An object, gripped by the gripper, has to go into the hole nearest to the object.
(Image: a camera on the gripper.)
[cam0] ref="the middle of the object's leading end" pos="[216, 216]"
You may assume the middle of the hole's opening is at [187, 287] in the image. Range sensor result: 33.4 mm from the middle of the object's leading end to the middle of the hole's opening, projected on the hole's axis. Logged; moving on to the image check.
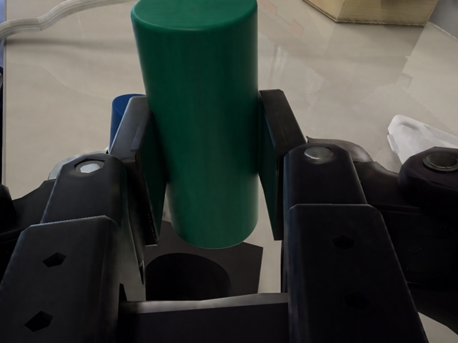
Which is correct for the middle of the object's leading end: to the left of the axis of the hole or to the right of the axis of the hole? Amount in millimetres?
right, 2.9 mm

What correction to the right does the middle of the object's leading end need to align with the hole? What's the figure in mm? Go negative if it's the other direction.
-2.9

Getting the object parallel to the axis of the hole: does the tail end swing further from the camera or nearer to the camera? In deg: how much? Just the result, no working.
further, 4°

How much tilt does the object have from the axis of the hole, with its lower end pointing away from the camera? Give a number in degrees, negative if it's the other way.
4

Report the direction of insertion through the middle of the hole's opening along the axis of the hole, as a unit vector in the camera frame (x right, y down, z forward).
[-0.23, 0.74, 0.64]

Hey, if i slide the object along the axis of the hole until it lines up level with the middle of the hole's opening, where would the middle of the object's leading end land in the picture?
[197, 283]

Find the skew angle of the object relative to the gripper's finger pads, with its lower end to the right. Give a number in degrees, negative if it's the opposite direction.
0

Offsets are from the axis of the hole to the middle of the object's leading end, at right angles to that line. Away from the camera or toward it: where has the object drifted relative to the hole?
Away from it

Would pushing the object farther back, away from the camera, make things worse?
Yes

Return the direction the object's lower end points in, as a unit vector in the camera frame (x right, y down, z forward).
[0.04, 0.74, 0.67]

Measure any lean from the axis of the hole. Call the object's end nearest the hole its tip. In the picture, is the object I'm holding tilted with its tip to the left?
No

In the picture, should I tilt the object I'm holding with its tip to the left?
Yes

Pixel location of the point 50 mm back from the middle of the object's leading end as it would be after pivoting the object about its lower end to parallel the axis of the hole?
[259, 65]
